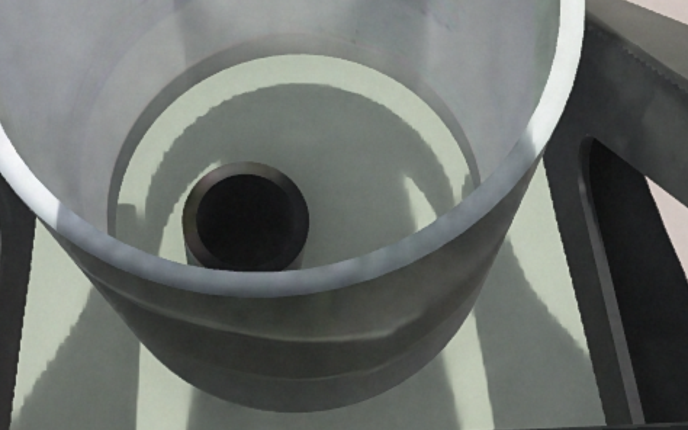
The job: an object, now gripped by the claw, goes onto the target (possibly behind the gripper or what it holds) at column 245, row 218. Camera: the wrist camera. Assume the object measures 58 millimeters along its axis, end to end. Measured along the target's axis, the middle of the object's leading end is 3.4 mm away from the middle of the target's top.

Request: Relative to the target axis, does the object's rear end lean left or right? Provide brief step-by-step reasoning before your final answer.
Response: Lower end at (295, 217)
50 mm back along its center line: (270, 38)
If it were straight, that would be at (324, 29)
The difference has a component of 52.5 px left
At about 10.74 px/mm, that's 52.5 / 10.74 = 4.9 mm
Its rear end leans asin(4.9 / 50) = 6° that way, so its lower end points right
So: Left
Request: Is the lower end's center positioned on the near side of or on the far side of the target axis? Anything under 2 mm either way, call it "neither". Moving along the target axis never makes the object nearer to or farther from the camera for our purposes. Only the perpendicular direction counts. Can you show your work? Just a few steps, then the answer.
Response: Lower end at (295, 217), target at (245, 218)
Gap along the axis ≈ 3.4 mm
Pushed straight on, it lands at (293, 225)
Its miss has a component of 2.3 px to the near side
Scale that way ≈ 6.66 px/mm
Offset = 2.3 / 6.66 = 0.3 mm
So: neither
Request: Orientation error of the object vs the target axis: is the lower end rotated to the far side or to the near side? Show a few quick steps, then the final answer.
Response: If it were straight, the object would be seen about 21° from end-on
It's seen about 20° from end-on
Its rear end leans 21 - 20 = 1° to the near side, so its lower end points to the far side
So: Far side
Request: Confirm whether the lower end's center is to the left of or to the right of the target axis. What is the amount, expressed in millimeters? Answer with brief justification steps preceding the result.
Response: Lower end at (295, 217), target at (245, 218)
Gap along the axis ≈ 3.4 mm
Pushed straight on, it lands at (293, 225)
Its miss has a component of 48.7 px right
Scale that way ≈ 7.1 px/mm
Offset = 48.7 / 7.1 = 6.9 mm
So: Right, 6.9 mm
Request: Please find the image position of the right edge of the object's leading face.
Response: (492, 229)
